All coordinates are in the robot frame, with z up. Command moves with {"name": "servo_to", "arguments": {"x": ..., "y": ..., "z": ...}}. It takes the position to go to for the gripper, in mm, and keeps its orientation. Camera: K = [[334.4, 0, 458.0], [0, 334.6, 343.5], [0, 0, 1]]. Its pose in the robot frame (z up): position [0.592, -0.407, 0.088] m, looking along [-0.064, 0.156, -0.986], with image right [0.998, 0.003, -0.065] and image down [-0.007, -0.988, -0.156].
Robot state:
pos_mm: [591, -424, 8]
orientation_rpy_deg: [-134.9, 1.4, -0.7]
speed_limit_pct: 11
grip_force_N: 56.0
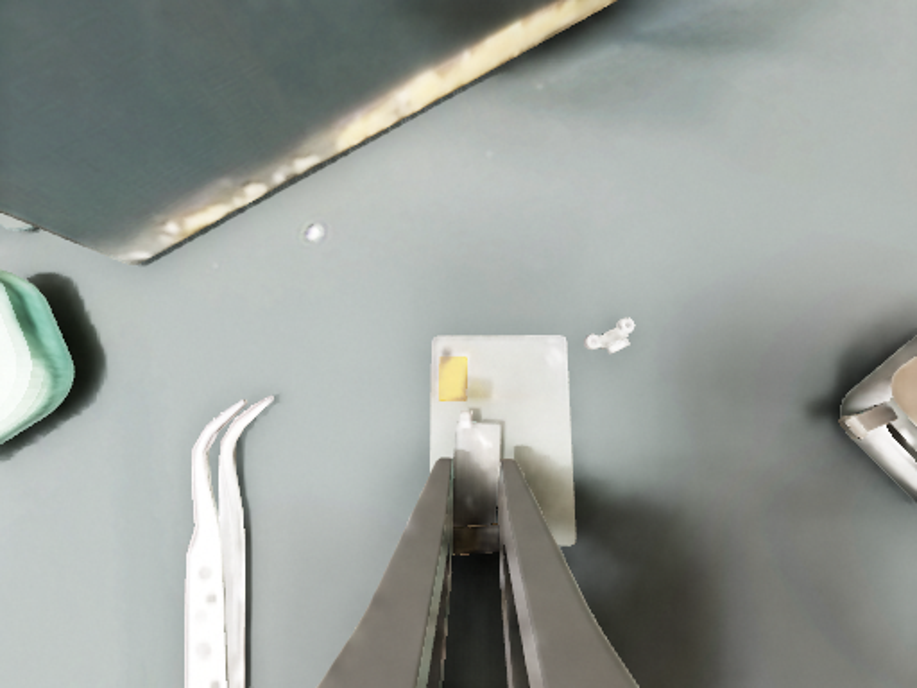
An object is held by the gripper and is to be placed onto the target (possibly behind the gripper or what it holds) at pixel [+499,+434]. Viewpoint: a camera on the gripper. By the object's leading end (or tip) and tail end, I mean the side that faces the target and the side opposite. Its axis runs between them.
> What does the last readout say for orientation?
[-134.9, 1.4, -0.7]

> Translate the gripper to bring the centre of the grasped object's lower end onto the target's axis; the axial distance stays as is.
{"name": "servo_to", "arguments": {"x": 597, "y": -413, "z": 8}}

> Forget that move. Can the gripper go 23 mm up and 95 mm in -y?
{"name": "servo_to", "arguments": {"x": 591, "y": -519, "z": 31}}
